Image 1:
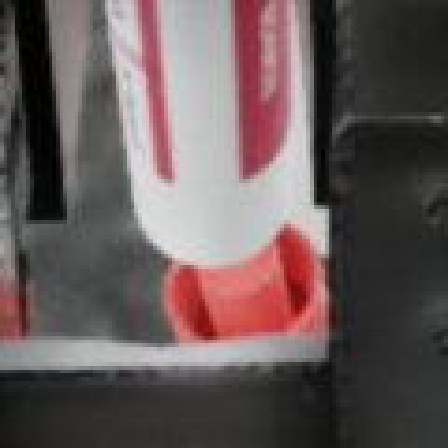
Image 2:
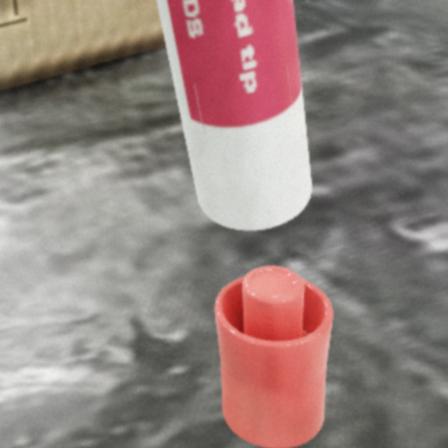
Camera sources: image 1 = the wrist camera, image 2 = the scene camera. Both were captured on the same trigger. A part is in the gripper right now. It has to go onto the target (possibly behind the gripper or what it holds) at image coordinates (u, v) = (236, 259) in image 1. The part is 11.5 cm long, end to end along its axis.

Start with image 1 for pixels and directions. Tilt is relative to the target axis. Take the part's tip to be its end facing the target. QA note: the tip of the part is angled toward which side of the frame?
Left
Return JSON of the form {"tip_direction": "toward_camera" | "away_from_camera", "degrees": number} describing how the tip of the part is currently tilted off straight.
{"tip_direction": "away_from_camera", "degrees": 11}
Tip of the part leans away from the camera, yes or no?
Yes
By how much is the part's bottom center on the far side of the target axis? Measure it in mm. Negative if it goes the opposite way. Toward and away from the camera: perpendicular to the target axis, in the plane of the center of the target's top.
-3
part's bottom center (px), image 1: [213, 195]
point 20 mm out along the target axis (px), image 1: [207, 155]
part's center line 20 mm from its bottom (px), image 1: [206, 107]
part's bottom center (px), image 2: [254, 193]
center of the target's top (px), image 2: [273, 282]
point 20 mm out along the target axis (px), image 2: [273, 172]
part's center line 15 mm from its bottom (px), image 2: [242, 113]
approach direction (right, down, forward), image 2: [0.08, 0.91, 0.41]
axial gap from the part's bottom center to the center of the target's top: 17 mm
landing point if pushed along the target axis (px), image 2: [255, 285]
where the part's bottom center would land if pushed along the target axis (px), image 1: [237, 282]
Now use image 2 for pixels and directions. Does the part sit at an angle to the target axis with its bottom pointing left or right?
right
